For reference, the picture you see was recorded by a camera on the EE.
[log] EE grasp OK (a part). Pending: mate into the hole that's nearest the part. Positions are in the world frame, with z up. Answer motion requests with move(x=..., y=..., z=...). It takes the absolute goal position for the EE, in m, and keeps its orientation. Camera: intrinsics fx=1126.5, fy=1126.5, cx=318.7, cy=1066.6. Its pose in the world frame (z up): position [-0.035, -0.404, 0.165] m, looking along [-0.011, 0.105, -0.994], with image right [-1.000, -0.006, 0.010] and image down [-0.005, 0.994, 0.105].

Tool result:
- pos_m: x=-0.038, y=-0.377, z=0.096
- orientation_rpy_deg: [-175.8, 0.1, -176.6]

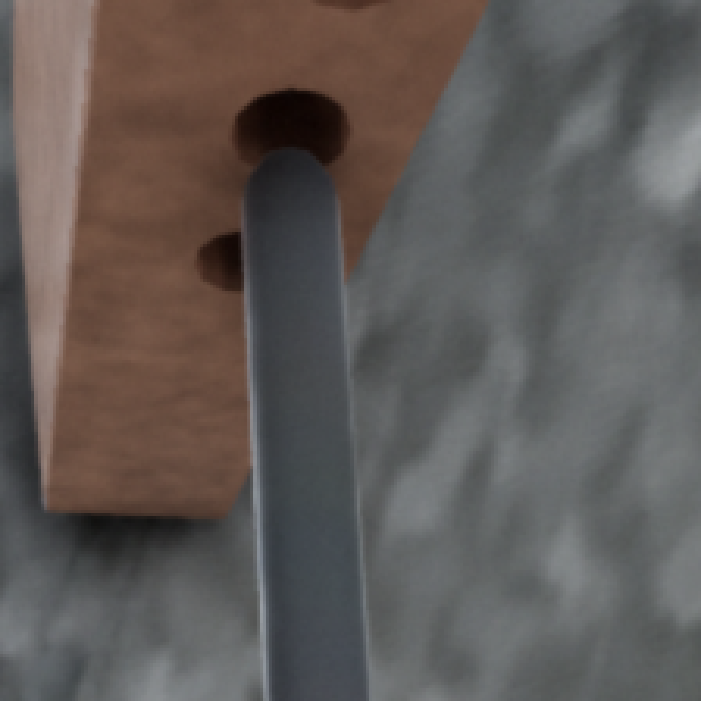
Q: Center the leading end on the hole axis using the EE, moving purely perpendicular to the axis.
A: move(x=-0.038, y=-0.377, z=0.099)
